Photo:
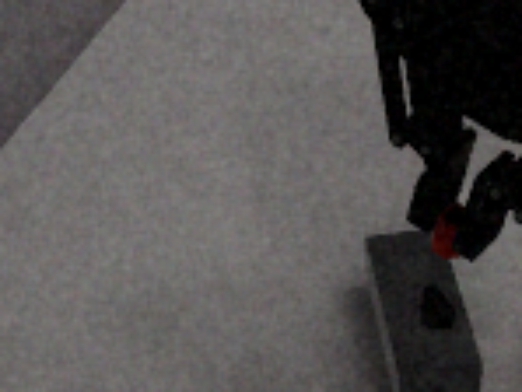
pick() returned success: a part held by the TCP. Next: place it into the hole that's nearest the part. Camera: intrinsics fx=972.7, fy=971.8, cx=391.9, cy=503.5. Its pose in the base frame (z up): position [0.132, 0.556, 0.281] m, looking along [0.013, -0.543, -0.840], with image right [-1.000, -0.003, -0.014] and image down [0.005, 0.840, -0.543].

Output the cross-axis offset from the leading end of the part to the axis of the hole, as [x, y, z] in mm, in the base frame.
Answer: [2.6, 2.1, 0.0]
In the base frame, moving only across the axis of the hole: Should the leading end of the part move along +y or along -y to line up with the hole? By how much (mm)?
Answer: 2 mm +y
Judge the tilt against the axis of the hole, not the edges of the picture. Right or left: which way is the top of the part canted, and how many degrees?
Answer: Right, 8 degrees
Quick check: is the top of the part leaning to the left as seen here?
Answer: No.
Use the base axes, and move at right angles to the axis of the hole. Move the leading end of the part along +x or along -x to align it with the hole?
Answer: +x
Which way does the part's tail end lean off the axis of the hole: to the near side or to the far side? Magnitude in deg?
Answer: 6 degrees to the near side
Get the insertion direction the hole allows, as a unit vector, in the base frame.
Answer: [0.00, 0.00, -1.00]
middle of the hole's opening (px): (435, 306)
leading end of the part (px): (445, 234)
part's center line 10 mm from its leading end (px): (450, 214)
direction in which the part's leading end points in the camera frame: [-0.13, 0.44, 0.89]
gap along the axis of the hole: 33 mm
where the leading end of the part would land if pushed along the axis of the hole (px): (442, 302)
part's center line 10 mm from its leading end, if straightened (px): (446, 211)
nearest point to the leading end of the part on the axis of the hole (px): (437, 238)
